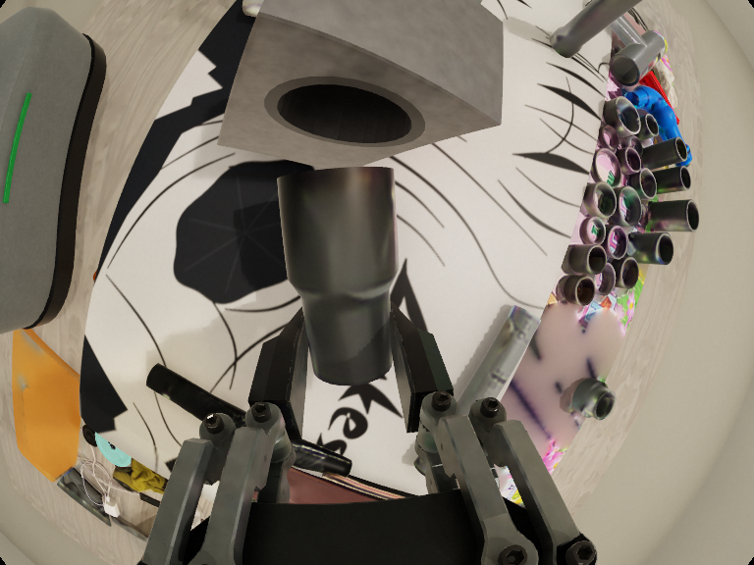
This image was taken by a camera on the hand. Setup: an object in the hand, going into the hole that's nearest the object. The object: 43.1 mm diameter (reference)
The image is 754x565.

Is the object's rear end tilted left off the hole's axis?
No
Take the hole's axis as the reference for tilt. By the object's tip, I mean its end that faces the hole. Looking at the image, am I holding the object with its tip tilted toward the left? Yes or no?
Yes
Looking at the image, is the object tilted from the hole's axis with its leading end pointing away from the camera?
No
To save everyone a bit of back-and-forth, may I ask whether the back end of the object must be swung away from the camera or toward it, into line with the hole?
Toward
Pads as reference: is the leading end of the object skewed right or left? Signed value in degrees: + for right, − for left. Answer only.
-2.5
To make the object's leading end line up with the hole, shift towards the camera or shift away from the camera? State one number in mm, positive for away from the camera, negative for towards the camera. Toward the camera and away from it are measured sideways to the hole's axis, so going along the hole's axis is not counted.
-12.5
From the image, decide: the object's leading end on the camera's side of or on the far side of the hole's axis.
Far side
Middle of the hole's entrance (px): (343, 118)
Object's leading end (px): (335, 173)
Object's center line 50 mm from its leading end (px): (346, 302)
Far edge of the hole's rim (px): (339, 140)
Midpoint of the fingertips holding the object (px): (347, 308)
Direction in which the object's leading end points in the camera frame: [-0.06, -0.96, -0.27]
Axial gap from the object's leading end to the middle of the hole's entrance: 17.1 mm
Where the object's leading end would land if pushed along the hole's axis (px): (343, 131)
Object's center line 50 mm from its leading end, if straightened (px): (314, 306)
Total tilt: 17.0°
